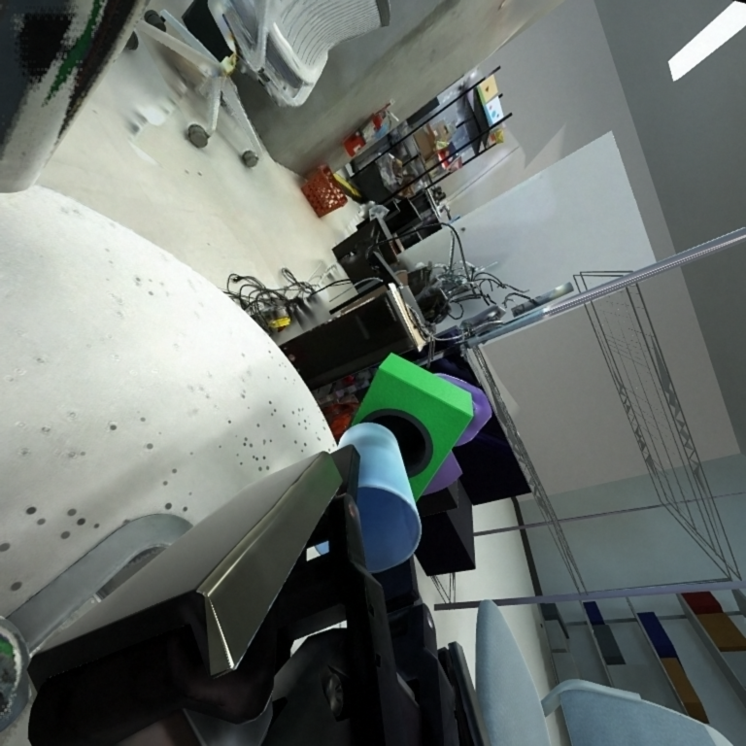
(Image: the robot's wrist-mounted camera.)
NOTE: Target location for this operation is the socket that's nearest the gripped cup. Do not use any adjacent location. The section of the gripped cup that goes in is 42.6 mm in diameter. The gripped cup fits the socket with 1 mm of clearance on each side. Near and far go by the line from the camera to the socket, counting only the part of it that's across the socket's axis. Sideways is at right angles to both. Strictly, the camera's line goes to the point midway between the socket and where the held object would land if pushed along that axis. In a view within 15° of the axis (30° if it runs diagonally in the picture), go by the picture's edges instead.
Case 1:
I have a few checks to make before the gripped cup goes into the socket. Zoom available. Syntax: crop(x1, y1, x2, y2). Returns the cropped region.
crop(290, 330, 530, 570)
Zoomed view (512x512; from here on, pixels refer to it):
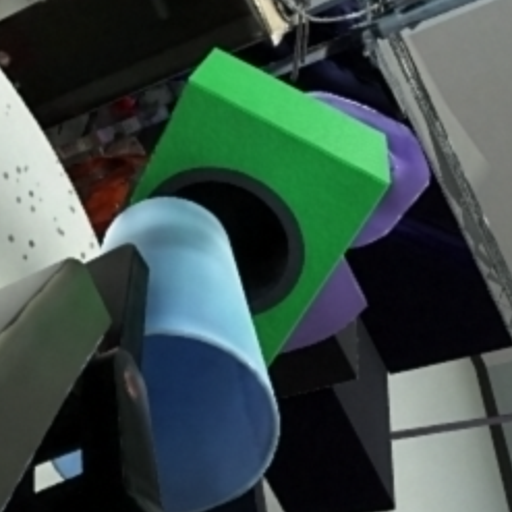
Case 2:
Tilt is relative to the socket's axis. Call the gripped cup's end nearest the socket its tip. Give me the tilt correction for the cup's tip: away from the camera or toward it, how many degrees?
Toward the camera, 5°
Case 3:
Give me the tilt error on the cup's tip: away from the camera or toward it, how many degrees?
Away from the camera, 5°
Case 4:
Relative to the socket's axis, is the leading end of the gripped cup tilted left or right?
left
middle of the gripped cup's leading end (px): (166, 252)
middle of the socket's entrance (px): (218, 245)
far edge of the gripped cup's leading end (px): (145, 303)
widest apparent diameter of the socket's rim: 142 px
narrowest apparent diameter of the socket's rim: 119 px
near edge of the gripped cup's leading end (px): (188, 198)
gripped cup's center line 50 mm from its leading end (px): (162, 373)
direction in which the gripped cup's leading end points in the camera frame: [0.01, -0.30, 0.95]
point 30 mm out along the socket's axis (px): (196, 301)
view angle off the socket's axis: 33°
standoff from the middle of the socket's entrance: 15.0 mm
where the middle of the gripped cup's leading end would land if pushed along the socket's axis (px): (179, 228)
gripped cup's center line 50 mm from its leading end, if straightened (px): (106, 368)
